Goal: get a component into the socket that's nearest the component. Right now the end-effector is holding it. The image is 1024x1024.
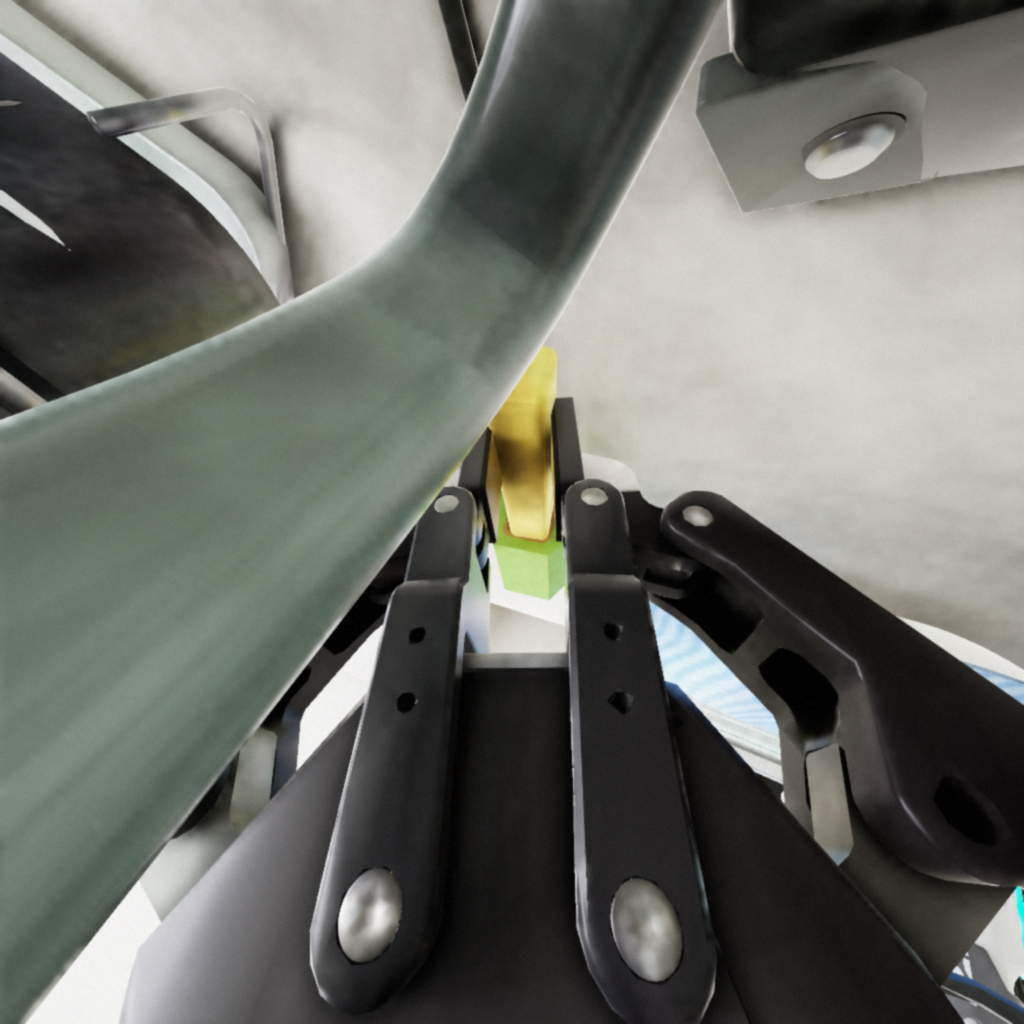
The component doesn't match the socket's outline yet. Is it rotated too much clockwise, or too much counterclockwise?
It's rotated too much counterclockwise.
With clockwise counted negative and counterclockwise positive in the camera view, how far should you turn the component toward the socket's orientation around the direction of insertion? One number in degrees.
-5°
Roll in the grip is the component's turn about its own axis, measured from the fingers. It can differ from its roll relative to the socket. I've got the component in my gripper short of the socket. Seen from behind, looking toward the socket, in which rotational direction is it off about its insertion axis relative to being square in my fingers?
Clockwise
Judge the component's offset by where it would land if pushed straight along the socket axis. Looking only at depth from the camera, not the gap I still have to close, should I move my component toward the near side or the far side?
Toward the far side.
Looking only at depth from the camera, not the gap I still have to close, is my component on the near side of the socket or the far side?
It's on the near side.
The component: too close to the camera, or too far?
Too close
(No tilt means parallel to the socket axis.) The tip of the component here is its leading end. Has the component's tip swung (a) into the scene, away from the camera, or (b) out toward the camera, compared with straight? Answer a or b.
a
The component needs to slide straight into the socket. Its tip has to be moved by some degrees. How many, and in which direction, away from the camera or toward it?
7 degrees, toward the camera.
